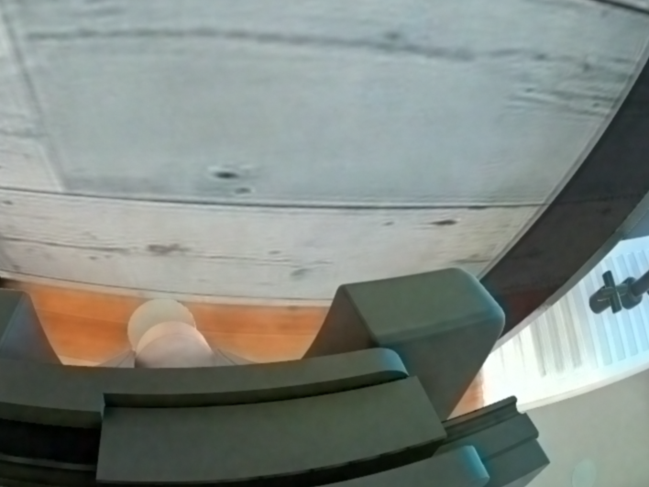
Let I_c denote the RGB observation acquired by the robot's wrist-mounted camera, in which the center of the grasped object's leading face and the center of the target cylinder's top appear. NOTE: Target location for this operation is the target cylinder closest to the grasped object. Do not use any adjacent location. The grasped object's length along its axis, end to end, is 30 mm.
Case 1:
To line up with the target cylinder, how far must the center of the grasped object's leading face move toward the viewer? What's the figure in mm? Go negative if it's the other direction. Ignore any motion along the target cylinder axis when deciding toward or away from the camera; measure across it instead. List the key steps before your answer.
Leading end at (172, 355), target cylinder at (161, 328)
Gap along the axis ≈ 9.3 mm
Pushed straight on, it lands at (174, 360)
Its miss has a component of 34.6 px toward the viewer
Scale that way ≈ 2.19 px/mm
Offset = 34.6 / 2.19 = 15.8 mm
Answer: -15.8
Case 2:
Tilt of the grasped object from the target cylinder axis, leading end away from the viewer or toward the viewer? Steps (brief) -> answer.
Leading end at (172, 355)
10 mm back along its center line: (173, 361)
If it were straight, that would be at (170, 349)
The difference has a component of 11.5 px toward the viewer
At about 2.47 px/mm, that's 11.5 / 2.47 = 4.7 mm
Its top leans asin(4.7 / 10) = 28° that way, so its leading end points away from the viewer
Answer: away
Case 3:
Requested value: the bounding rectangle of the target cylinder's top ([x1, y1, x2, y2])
[127, 297, 195, 361]
